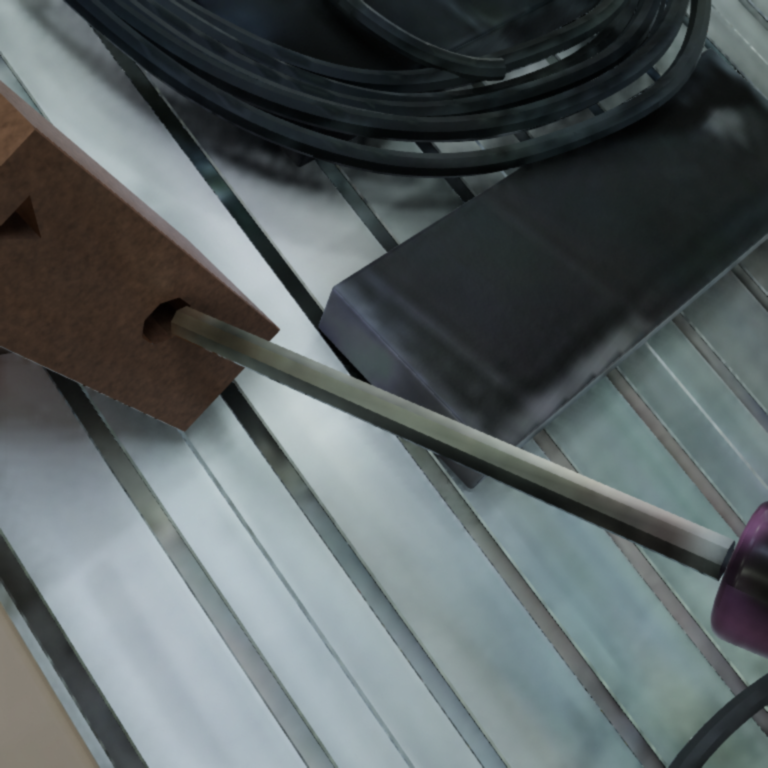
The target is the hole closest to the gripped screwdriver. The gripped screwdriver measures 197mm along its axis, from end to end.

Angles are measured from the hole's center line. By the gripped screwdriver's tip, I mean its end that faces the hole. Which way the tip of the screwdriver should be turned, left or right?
It should be turned to the right.
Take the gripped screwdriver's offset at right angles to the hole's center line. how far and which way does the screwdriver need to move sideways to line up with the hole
2.0 mm left
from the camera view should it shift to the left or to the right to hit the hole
to the left
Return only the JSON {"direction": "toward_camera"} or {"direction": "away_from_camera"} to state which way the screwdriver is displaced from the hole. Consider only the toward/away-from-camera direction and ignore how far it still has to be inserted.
{"direction": "toward_camera"}
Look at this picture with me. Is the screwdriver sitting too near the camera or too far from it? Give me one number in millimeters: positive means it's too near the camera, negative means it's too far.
+1.5 mm
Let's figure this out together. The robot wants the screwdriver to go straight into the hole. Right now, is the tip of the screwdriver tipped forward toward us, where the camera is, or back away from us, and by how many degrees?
Back away from us, 9 degrees.
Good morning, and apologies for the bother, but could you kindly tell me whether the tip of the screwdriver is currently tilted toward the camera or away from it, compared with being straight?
Away
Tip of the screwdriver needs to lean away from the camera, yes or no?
No
